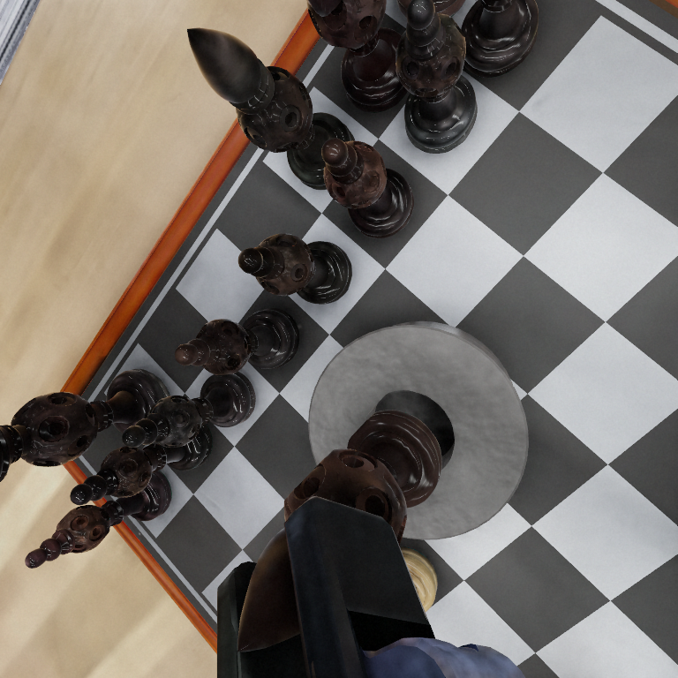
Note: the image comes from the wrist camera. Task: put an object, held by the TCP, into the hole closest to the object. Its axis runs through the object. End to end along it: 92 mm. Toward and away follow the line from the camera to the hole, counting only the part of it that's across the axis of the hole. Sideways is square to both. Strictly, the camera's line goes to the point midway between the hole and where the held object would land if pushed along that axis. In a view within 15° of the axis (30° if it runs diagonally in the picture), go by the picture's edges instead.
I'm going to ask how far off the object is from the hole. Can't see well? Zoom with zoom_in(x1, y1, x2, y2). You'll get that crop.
zoom_in(180, 258, 600, 678)
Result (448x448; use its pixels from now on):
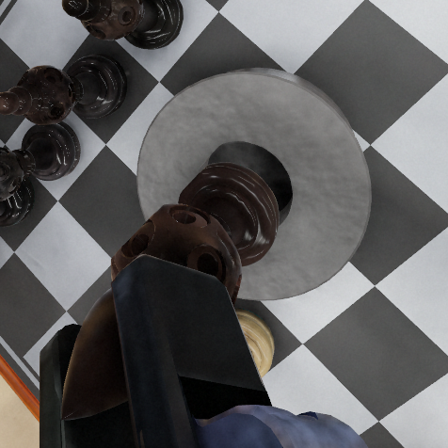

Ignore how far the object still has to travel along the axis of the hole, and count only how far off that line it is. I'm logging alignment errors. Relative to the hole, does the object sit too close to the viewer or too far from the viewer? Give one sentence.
It sits too far from the viewer.

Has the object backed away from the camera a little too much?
Yes

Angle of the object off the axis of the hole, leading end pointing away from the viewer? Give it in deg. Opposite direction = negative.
1

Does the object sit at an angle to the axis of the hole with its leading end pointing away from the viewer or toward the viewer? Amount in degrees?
Away, 1°

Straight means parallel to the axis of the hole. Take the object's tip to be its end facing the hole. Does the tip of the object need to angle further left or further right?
Further left

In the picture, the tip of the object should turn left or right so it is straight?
left

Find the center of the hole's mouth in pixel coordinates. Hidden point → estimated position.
(244, 188)

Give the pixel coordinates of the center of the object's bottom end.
(231, 209)

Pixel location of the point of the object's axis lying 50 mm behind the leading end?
(176, 278)

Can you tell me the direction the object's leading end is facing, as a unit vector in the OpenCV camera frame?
[0.37, -0.04, 0.93]

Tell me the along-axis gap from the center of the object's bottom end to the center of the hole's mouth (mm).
9.2 mm

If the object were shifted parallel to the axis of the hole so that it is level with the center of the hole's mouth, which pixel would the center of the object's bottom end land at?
(236, 200)
